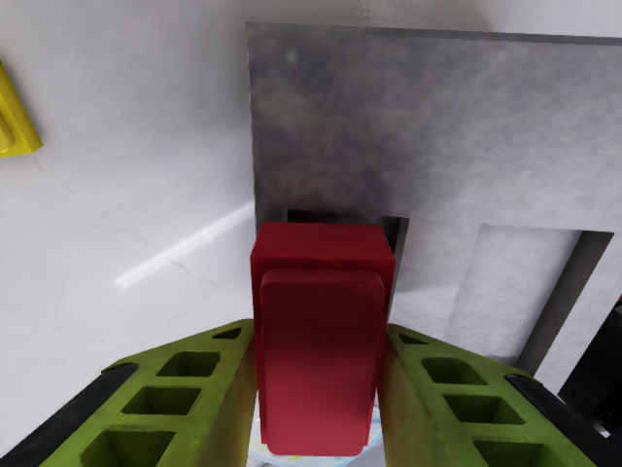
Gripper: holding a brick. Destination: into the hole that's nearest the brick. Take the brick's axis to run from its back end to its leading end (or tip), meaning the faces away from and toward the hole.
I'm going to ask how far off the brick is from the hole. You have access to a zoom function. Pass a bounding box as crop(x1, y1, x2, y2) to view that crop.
crop(170, 137, 500, 467)
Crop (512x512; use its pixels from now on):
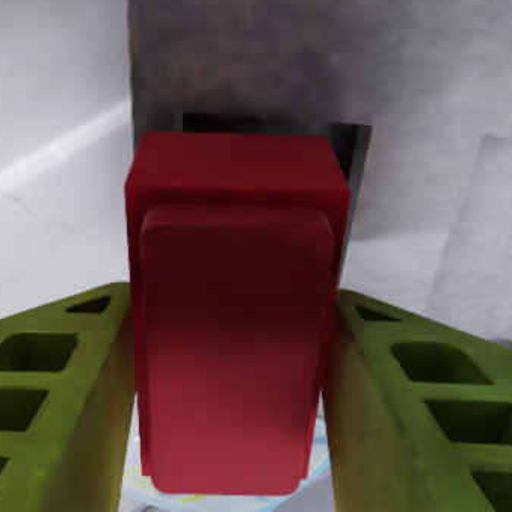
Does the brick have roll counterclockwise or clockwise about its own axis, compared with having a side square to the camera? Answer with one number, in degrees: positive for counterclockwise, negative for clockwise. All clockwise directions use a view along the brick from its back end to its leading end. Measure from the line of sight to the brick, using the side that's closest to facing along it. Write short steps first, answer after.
Across its leading end, its midline runs from (148, 278) to (308, 282)
Square to the camera, that would run from (148, 281) to (308, 279)
So it's rolled about 3° clockwise
So: -3
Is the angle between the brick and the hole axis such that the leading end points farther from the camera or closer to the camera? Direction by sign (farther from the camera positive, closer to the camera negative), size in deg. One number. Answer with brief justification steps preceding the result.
If it were straight, the brick would be seen about 44° from end-on
It's seen about 39° from end-on
Its back end leans 44 - 39 = 5° closer to the camera, so its leading end points farther from the camera
So: 5
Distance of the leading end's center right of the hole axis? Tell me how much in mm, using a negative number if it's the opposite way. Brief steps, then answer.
Leading end at (228, 280), hole at (258, 260)
Gap along the axis ≈ 9.1 mm
Pushed straight in, it lands at (231, 250)
Its miss has a component of 27.5 px left
Scale that way ≈ 4.66 px/mm
Offset = 27.5 / 4.66 = 5.9 mm
So: -5.9
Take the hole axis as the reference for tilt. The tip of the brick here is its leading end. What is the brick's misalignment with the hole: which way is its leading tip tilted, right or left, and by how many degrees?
Left, 4 degrees
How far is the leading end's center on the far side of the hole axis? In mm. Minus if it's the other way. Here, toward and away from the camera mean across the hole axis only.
-2.3
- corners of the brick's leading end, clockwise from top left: (142, 130), (326, 135), (294, 395), (153, 392)
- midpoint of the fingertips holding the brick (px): (229, 300)
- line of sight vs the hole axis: 41°
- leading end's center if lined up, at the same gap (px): (257, 291)
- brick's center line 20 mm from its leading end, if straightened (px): (220, 366)
